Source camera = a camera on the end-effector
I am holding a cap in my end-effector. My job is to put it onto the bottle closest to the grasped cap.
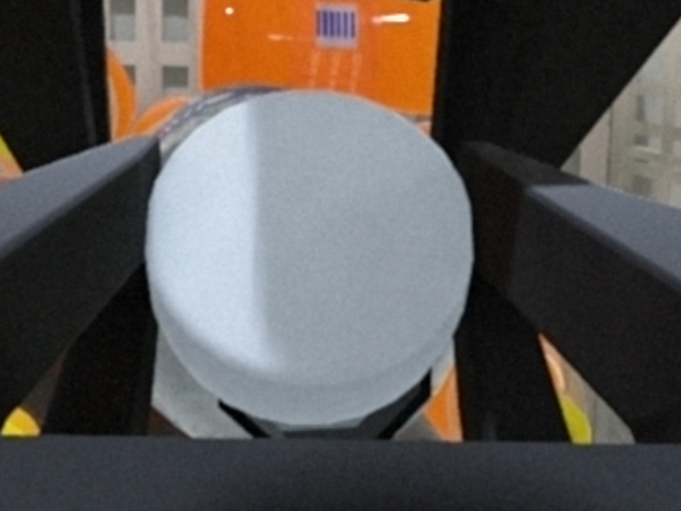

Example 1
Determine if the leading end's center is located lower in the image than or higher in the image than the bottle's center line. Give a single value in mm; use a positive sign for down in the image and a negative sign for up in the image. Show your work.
Leading end at (307, 279), bottle at (324, 358)
Gap along the axis ≈ 10.1 mm
Pushed straight on, it lands at (297, 262)
Its miss has a component of 96.6 px up in the image
Scale that way ≈ 9.23 px/mm
Offset = 96.6 / 9.23 = 10.5 mm
=> -10.5
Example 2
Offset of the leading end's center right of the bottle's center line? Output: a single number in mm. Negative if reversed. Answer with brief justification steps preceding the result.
Leading end at (307, 279), bottle at (324, 358)
Gap along the axis ≈ 10.1 mm
Pushed straight on, it lands at (297, 262)
Its miss has a component of 27.7 px left
Scale that way ≈ 9.34 px/mm
Offset = 27.7 / 9.34 = 3.0 mm
=> -3.0
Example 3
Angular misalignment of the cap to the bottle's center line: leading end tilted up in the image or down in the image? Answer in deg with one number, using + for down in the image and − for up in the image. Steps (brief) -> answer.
Leading end at (307, 279)
10 mm back along its center line: (310, 233)
If it were straight, that would be at (319, 298)
The difference has a component of 61.9 px up in the image
At about 11.0 px/mm, that's 61.9 / 11.0 = 5.6 mm
Its rear end leans asin(5.6 / 10) = 34° that way, so its leading end points down in the image
=> 34
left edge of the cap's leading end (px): (153, 286)
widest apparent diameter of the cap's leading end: 306 px
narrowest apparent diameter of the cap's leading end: 279 px
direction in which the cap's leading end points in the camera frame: [-0.04, 0.43, 0.90]
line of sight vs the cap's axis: 24°
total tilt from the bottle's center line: 35°
